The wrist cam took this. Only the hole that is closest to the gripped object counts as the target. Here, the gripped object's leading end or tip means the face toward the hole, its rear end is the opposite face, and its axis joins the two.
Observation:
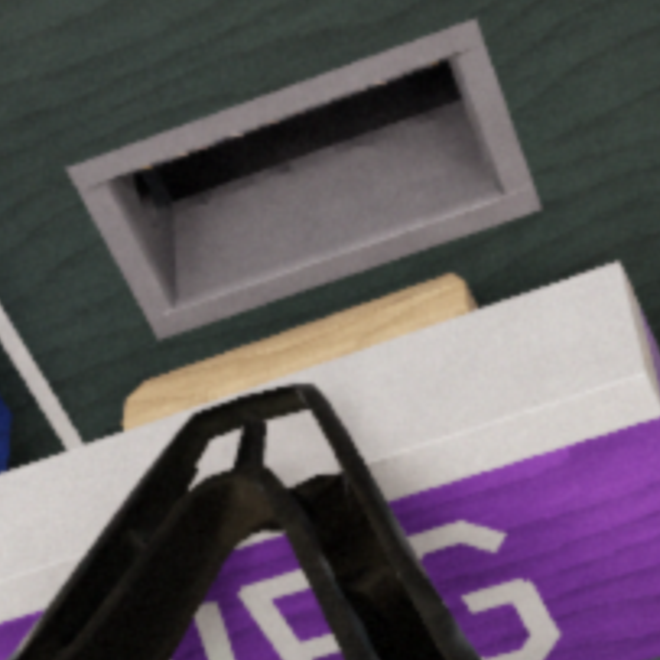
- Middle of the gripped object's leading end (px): (323, 376)
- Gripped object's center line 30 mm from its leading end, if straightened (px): (354, 574)
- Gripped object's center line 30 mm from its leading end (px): (323, 575)
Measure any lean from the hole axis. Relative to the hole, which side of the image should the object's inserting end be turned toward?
Left
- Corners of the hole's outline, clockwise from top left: (109, 182), (450, 58), (499, 195), (175, 307)
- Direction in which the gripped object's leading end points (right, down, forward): [0.06, -0.58, 0.81]
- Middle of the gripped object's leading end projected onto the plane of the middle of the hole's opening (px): (305, 262)
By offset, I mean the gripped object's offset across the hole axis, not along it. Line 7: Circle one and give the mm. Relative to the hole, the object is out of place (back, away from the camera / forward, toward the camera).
Back, away from the camera, 10.6 mm
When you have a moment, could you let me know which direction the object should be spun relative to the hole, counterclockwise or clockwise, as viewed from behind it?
Clockwise
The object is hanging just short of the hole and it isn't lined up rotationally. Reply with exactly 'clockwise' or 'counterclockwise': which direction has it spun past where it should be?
counterclockwise
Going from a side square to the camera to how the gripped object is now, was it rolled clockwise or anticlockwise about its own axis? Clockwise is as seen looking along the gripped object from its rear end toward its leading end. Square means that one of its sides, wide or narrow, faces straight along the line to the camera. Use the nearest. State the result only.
Anticlockwise
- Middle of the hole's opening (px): (306, 189)
